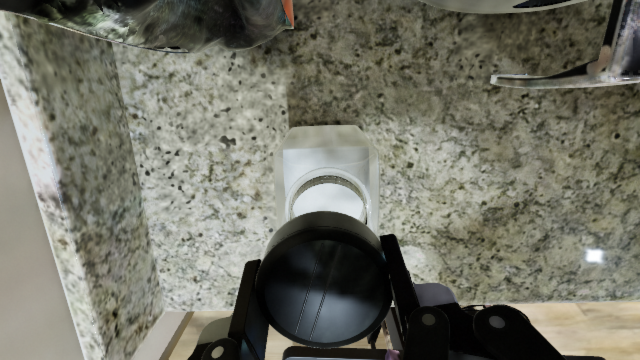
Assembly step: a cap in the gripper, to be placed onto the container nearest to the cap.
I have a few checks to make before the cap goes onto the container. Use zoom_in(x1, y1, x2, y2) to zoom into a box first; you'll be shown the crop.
zoom_in(210, 140, 430, 360)
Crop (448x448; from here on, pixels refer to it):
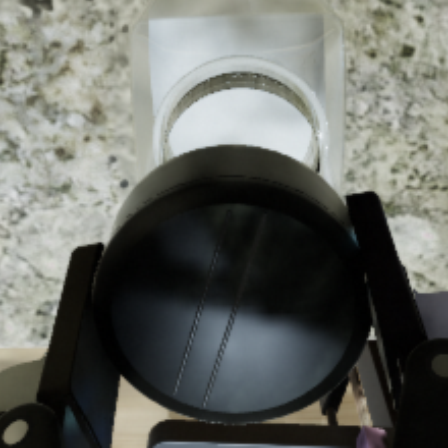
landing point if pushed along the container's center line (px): [231, 166]
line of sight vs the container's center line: 24°
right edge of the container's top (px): [325, 160]

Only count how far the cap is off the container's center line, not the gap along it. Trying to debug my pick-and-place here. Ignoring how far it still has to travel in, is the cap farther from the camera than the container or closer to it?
Farther

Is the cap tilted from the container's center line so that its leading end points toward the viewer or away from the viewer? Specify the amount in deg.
0°
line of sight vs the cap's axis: 32°
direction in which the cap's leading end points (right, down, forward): [0.02, -0.29, 0.96]
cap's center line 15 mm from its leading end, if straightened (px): [234, 299]
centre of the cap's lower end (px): [233, 258]
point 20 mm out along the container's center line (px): [243, 194]
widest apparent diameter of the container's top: 168 px
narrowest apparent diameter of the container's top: 153 px
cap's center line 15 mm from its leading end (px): [232, 299]
